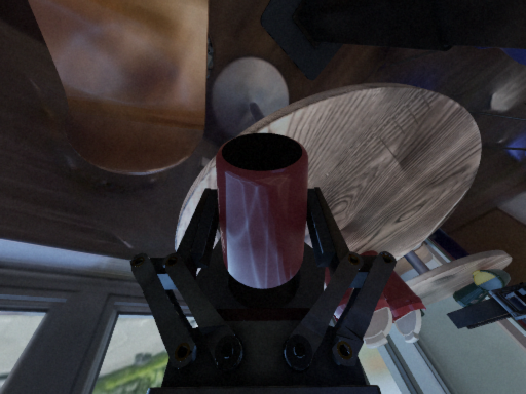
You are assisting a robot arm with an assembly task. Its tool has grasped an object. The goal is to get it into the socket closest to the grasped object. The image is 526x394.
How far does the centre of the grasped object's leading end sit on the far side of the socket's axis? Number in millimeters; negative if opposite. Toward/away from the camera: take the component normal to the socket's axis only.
4.5
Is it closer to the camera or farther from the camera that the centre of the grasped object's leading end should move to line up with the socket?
closer
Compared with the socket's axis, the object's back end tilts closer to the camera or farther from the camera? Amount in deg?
1 degree closer
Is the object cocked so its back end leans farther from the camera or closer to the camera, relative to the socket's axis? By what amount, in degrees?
1 degree closer
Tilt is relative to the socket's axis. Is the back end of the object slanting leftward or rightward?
It slants leftward.
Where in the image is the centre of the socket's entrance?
[263, 270]
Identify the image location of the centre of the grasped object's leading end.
[263, 247]
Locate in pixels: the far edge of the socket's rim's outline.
[266, 239]
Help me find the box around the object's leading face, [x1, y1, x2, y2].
[223, 218, 303, 288]
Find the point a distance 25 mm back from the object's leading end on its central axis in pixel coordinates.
[262, 233]
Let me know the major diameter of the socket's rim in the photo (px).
74
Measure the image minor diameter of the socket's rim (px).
71
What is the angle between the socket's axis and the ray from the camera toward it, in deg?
28
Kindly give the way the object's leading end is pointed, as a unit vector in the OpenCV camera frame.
[0.01, 0.75, 0.66]
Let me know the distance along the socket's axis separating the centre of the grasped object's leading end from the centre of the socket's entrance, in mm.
38.1
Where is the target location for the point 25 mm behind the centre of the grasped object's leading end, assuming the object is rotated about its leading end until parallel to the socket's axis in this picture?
[264, 233]
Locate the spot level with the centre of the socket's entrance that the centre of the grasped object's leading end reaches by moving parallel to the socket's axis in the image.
[261, 266]
